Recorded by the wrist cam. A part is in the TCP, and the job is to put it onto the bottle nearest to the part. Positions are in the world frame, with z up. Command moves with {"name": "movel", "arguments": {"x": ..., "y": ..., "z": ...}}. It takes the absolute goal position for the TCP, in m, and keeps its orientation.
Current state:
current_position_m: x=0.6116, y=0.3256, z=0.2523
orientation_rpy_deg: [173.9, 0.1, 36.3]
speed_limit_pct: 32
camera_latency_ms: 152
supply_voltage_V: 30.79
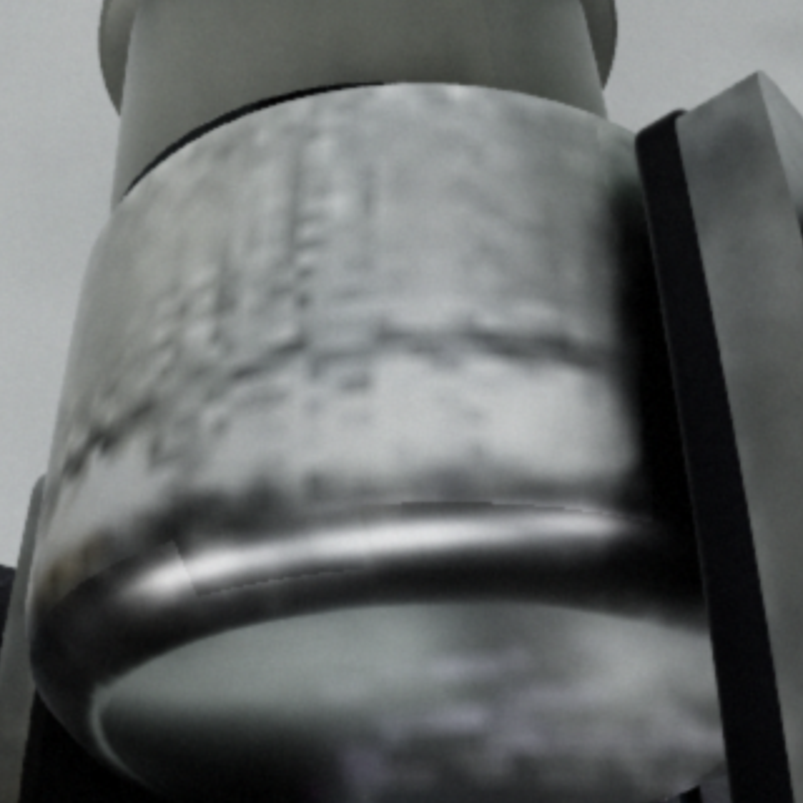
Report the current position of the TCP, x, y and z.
x=0.6116, y=0.3256, z=0.2523

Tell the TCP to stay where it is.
{"name": "movel", "arguments": {"x": 0.6116, "y": 0.3256, "z": 0.2523}}

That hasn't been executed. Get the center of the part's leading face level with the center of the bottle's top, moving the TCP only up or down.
{"name": "movel", "arguments": {"x": 0.6116, "y": 0.3256, "z": 0.2486}}
